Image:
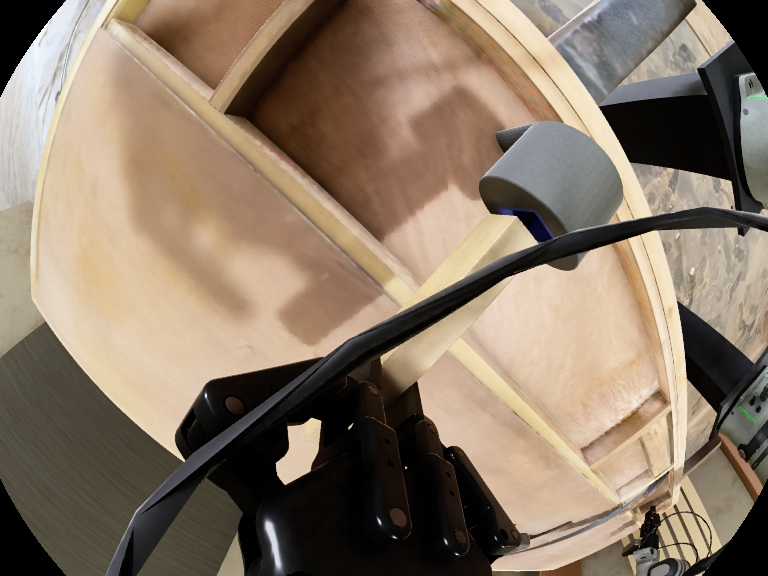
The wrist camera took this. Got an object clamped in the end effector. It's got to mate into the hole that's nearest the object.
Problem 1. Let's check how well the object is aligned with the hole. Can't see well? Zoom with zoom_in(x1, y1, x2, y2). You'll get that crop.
zoom_in(270, 90, 580, 400)
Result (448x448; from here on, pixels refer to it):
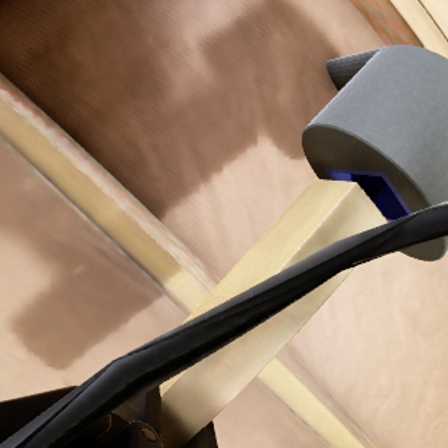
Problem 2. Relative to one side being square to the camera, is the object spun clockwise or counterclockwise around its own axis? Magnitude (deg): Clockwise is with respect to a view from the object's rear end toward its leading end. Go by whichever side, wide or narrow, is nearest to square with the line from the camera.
clockwise, 25.4 deg
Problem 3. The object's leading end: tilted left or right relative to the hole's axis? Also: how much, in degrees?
left, 1.1 deg
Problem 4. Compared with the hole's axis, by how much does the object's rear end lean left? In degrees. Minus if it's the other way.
-1.1
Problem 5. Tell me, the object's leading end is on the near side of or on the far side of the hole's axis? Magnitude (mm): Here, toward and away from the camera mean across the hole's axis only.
far side, 2.5 mm
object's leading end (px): [349, 199]
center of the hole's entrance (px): [370, 196]
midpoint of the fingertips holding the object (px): [160, 408]
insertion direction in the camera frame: [0.68, -0.72, -0.11]
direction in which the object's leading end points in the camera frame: [0.67, -0.74, -0.12]
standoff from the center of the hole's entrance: 5.7 mm
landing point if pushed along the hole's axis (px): [359, 189]
